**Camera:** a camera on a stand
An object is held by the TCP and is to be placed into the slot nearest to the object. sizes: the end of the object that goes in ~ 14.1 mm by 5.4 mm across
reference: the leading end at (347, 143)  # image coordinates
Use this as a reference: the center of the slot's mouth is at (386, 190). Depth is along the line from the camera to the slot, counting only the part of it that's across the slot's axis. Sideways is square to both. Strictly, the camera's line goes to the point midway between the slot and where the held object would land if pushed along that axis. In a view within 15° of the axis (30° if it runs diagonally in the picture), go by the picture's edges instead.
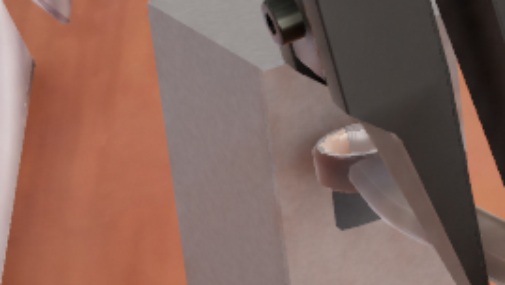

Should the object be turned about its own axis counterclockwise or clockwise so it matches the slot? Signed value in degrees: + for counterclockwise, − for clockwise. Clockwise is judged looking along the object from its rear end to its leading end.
-1
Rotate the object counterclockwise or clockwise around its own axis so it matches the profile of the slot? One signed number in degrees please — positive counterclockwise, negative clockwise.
-1
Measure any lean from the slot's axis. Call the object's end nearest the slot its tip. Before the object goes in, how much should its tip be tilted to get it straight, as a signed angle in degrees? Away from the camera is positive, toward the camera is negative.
-10°
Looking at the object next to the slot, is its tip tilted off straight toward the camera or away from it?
Its tip is tilted off away from the camera.
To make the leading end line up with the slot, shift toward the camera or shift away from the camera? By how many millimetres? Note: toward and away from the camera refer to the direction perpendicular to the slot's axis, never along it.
away, 11.0 mm
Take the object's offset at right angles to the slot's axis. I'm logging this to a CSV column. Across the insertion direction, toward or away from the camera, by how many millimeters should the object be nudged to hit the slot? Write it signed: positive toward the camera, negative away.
-11.0
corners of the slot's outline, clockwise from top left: (330, 183), (435, 147), (440, 198), (336, 234)
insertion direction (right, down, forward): [-0.49, -0.31, 0.81]
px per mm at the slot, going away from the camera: 6.0
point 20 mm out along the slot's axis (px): (464, 238)
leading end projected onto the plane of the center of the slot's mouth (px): (339, 138)
